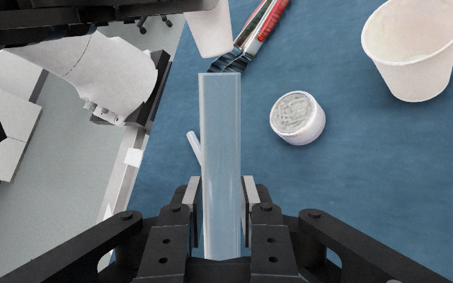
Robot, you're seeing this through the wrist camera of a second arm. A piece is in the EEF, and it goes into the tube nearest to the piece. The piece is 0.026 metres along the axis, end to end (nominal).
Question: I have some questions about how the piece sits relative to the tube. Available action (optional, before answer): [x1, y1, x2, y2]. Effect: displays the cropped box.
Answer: [160, 0, 260, 100]
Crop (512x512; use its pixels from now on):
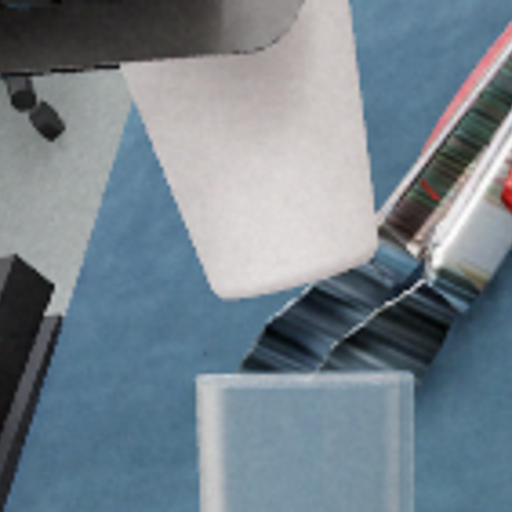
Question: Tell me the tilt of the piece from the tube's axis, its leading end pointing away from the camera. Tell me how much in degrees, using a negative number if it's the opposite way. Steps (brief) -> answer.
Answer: If it were straight, the piece would be seen about 94° from end-on
It's seen about 83° from end-on
Its tail end leans 94 - 83 = 11° closer to the camera, so its leading end points farther from the camera
Answer: 11
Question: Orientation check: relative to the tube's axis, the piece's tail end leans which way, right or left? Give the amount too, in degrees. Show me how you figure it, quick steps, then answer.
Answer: Leading end at (297, 275)
10 mm back along its center line: (266, 158)
If it were straight, that would be at (295, 155)
The difference has a component of 28.6 px left
At about 11.58 px/mm, that's 28.6 / 11.58 = 2.5 mm
Its tail end leans asin(2.5 / 10) = 14° that way, so its leading end points right
Answer: Left, 14°
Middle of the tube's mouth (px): (305, 373)
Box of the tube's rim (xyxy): [209, 372, 401, 374]
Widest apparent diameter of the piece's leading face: 173 px
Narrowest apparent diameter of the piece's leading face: 22 px
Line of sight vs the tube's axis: 90°
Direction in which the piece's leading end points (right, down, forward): [0.25, 0.88, 0.41]
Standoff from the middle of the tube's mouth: 8.5 mm
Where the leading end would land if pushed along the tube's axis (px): (299, 373)
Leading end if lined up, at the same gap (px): (303, 281)
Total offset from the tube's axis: 9.4 mm
